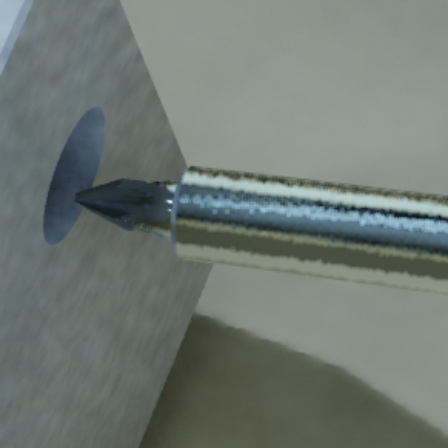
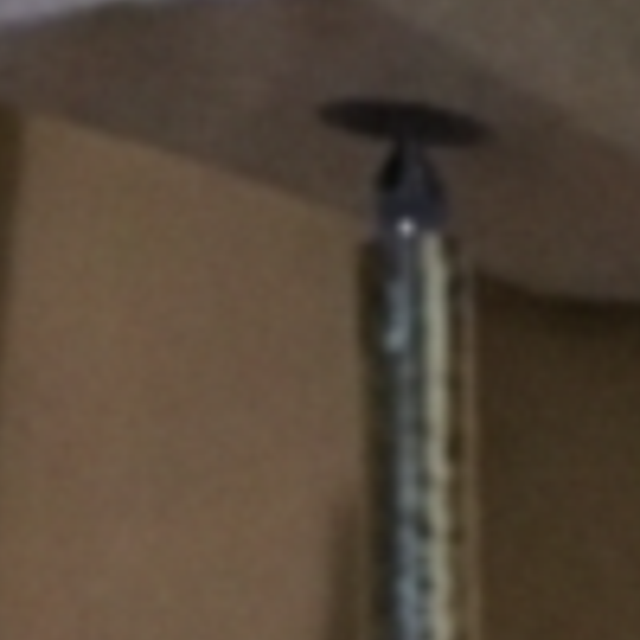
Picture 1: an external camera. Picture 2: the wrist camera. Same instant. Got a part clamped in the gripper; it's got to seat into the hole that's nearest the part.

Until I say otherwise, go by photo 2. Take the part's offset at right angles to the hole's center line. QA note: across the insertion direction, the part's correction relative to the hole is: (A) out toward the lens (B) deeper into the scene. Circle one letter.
A
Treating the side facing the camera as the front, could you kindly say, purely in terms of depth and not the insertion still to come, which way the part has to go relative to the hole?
Toward the front
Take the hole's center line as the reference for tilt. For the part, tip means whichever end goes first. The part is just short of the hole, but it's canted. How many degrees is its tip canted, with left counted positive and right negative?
+7°
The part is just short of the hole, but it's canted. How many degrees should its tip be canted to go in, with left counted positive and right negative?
-7°
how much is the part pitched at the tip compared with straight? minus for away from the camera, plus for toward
-10°
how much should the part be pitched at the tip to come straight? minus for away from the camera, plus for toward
+10°
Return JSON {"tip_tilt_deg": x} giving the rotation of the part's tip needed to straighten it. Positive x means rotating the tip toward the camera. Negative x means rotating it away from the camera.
{"tip_tilt_deg": 10}
